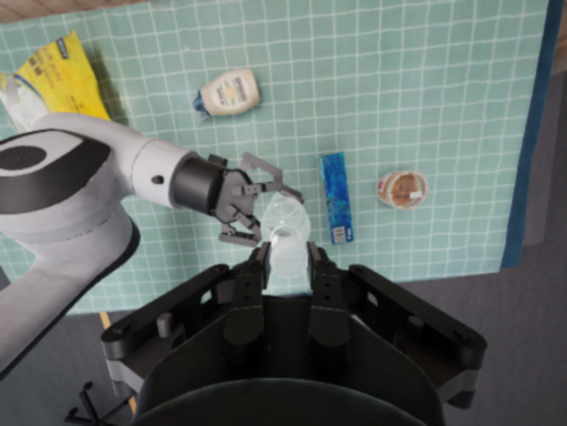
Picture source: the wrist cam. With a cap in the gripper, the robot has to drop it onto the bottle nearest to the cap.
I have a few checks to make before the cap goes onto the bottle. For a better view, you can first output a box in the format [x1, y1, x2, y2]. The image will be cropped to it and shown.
[220, 170, 340, 290]
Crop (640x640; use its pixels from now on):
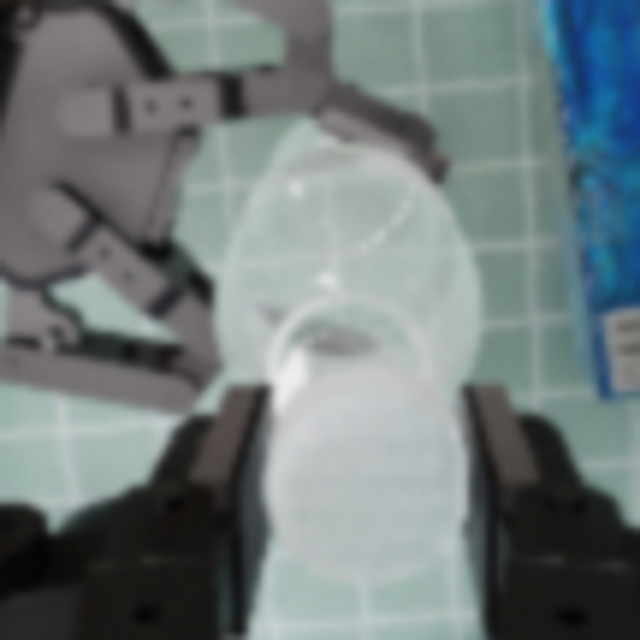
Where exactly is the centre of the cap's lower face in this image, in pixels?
(365, 453)
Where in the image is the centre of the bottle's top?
(349, 399)
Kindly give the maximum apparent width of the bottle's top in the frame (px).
151 px
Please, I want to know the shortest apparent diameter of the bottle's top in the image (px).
141 px
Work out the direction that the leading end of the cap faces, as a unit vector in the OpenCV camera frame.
[0.03, -0.22, 0.98]
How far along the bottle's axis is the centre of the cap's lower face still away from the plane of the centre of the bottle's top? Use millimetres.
Hard to tell from this far: probably 14 to 33 mm. A closer look would help.
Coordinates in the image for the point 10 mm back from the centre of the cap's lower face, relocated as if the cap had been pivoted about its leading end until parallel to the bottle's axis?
(366, 483)
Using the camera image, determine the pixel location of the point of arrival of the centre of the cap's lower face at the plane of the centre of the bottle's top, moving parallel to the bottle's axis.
(364, 410)
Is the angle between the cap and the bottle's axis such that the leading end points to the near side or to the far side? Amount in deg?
0°
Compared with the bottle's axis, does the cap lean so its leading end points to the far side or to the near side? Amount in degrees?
0°
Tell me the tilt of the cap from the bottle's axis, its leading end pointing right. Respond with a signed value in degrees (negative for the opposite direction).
1
